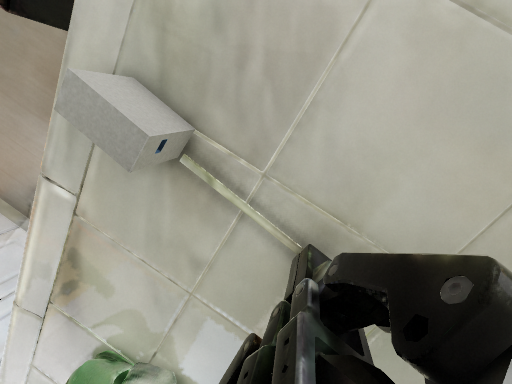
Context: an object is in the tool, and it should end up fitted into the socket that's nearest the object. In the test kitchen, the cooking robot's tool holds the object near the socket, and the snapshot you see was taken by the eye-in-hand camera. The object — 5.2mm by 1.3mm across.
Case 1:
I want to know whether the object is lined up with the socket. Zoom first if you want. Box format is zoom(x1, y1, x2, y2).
zoom(130, 90, 240, 200)
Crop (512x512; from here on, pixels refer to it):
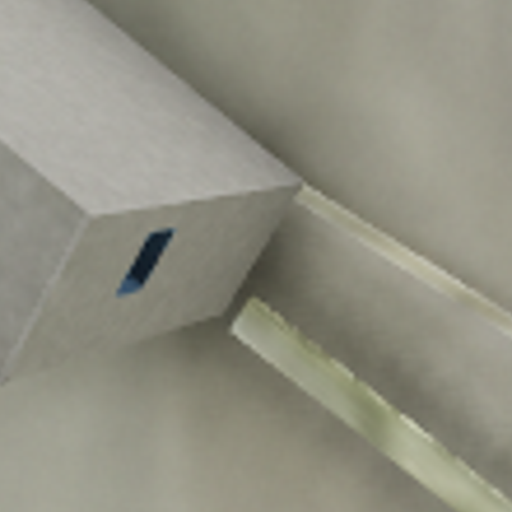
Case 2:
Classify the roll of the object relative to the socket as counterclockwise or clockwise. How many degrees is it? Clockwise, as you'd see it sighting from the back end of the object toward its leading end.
Unclear from this view: somewhere between 10° clockwise and 40° counterclockwise. I'd look again from closer, or from another side.
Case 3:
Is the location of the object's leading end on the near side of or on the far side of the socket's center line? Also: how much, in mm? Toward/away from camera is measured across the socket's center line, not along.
8.6 mm to the far side
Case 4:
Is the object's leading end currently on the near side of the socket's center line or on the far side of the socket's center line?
Far side
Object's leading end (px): (242, 313)
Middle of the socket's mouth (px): (145, 262)
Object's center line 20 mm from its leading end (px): (374, 418)
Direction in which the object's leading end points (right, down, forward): [-0.78, -0.62, -0.02]
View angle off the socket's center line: 68°
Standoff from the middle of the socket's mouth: 9.2 mm
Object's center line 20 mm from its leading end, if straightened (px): (371, 421)
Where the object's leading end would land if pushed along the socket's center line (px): (183, 264)
